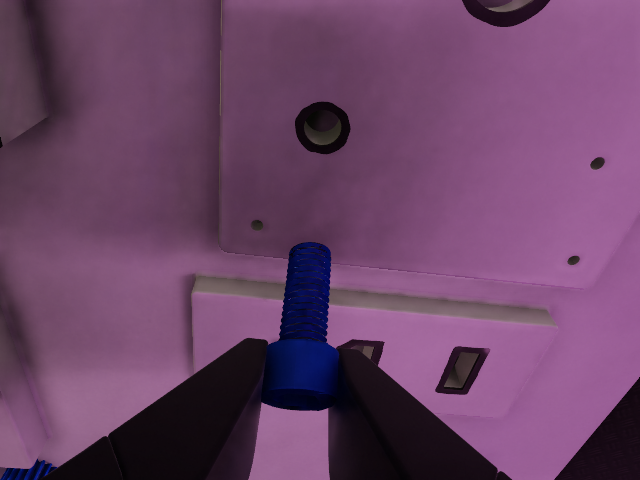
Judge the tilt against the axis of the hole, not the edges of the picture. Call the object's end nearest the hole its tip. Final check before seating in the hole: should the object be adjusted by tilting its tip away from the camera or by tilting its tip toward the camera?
It should be adjusted by tilting its tip 21° away from the camera.
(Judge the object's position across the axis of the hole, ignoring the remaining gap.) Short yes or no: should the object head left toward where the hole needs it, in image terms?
No
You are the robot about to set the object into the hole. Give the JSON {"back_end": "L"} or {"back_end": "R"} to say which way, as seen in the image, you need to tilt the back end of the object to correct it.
{"back_end": "R"}
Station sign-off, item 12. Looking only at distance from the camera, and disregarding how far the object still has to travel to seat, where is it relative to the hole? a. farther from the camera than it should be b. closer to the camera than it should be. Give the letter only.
a
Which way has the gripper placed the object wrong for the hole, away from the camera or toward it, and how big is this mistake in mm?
Away from the camera, 14 mm.
